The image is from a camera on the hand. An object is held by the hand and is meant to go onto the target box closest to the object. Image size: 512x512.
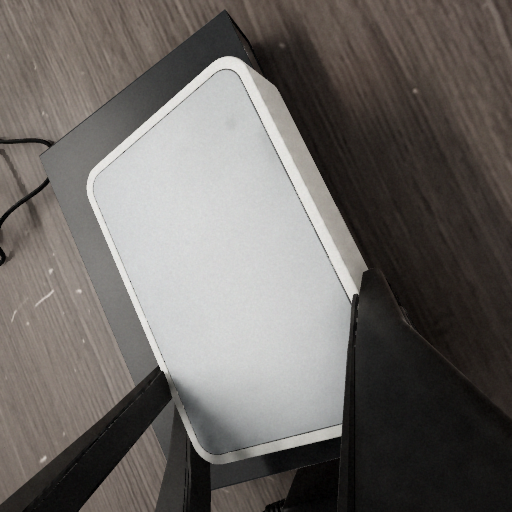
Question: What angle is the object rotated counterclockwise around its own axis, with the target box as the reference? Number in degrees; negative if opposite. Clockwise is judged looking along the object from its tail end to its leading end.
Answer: +1
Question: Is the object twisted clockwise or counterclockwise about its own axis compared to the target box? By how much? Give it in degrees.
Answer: Counterclockwise, 1°
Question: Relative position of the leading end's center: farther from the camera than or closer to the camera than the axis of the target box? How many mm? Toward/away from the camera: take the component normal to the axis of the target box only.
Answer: Closer, 22.9 mm
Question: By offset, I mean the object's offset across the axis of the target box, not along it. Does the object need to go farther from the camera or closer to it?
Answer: Farther from the camera, by 22.9 mm.
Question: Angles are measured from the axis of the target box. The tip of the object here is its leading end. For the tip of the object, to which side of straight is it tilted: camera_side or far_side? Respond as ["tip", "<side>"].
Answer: ["tip", "camera_side"]
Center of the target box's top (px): (201, 271)
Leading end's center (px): (251, 265)
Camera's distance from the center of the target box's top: 14.1 cm
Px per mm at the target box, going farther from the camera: 2.4
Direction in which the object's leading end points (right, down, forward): [0.44, -0.10, 0.89]
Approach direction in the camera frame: [0.34, -0.07, 0.94]
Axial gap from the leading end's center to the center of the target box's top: 6.8 mm
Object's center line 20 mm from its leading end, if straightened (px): (227, 272)
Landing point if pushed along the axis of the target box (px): (258, 263)
